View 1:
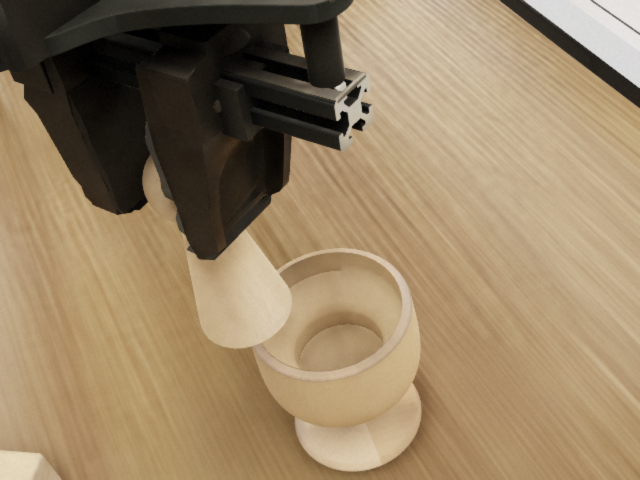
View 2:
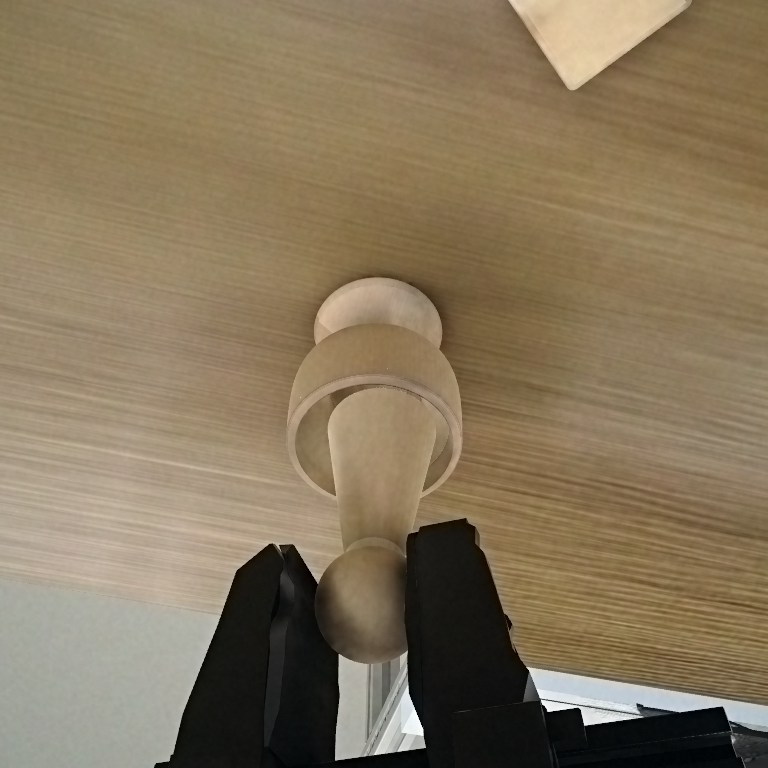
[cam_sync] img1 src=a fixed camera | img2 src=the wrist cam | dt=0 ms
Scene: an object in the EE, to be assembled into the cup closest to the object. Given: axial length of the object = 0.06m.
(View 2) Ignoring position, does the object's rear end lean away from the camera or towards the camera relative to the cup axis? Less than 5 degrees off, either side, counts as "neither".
neither

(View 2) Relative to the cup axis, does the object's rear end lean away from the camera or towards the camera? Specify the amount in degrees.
towards, 2.0 degrees

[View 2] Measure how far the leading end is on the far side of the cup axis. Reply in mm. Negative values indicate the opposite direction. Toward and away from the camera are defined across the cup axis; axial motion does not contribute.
-22.1

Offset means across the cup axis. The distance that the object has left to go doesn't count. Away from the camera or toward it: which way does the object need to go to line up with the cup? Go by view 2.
away

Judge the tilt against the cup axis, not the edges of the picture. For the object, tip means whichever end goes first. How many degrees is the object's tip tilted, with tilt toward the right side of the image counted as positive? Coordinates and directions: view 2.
1.6°

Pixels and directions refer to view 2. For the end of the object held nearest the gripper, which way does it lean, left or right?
left
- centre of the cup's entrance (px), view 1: x=328, y=309
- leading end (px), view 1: x=245, y=308
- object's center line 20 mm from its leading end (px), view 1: x=224, y=262
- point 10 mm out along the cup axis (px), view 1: x=321, y=287
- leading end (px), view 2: x=381, y=431
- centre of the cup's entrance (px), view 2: x=374, y=446
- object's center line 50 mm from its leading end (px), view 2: x=371, y=605
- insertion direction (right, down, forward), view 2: [0.01, -0.59, 0.80]
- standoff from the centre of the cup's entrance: 19.9 mm
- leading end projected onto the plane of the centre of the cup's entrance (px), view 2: x=382, y=380
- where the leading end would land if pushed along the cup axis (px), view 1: x=263, y=352
